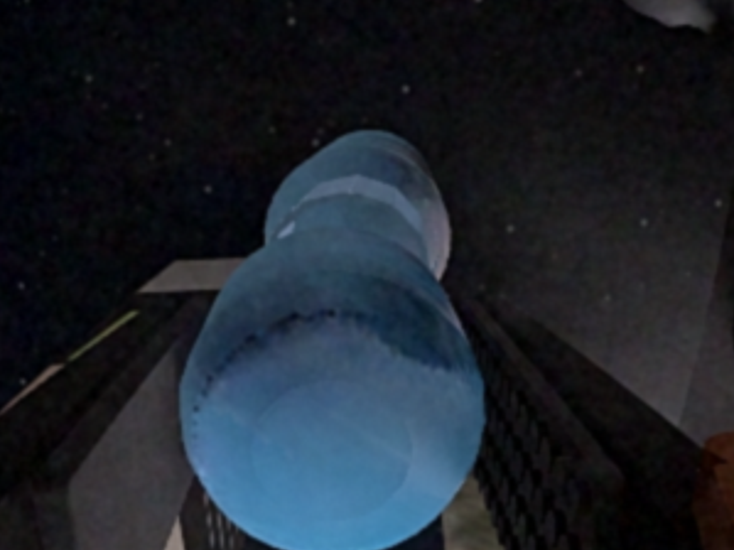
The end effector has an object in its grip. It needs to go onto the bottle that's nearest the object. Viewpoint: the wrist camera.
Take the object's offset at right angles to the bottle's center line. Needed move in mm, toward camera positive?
4 mm

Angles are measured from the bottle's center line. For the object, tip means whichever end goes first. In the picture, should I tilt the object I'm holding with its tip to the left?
No

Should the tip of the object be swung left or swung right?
It should be swung right.

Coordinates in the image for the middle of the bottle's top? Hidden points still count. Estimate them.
[346, 276]

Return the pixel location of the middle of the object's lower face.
[332, 350]

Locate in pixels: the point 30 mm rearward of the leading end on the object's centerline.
[331, 443]

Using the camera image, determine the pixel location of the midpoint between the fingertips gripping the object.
[332, 360]

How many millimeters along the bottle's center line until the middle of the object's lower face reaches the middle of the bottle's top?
Can't tell exactly from nearly end-on: about 26 to 41 mm. A look from the side would settle it.

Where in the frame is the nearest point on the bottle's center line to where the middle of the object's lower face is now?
[331, 326]

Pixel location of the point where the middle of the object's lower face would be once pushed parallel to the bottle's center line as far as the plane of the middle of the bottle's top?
[346, 295]
